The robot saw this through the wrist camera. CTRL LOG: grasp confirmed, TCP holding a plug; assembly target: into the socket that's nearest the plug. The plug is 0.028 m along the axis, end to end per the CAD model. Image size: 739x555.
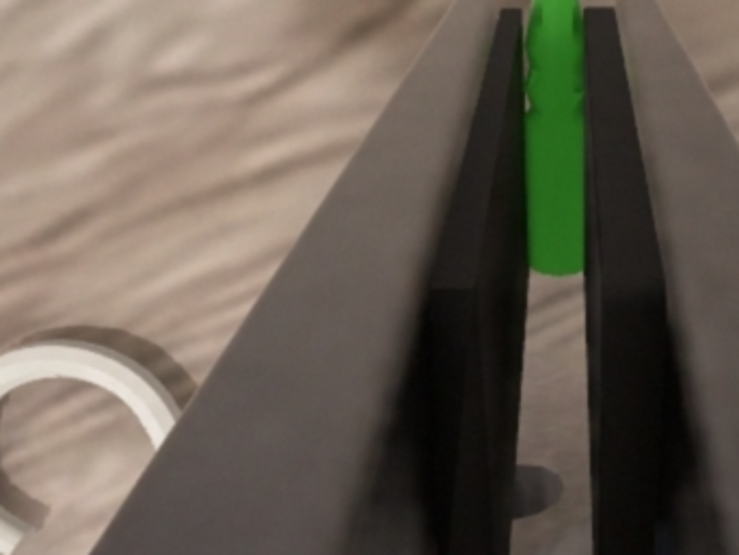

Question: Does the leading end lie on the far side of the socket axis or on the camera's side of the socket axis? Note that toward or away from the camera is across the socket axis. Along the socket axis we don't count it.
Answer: Far side

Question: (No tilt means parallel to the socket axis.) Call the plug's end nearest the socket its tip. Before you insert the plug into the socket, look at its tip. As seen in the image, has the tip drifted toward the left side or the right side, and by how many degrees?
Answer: The left side, 3.8 degrees

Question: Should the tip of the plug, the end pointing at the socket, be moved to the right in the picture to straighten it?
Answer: Yes

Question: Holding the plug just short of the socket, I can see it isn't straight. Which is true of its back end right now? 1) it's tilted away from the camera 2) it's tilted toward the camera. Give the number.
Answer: 2
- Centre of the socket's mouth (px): x=514, y=491
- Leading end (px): x=559, y=261
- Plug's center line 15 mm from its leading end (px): x=557, y=125
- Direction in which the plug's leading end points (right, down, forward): [0.00, 0.91, 0.41]
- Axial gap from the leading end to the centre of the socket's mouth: 16.4 mm
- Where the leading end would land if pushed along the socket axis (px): x=573, y=403
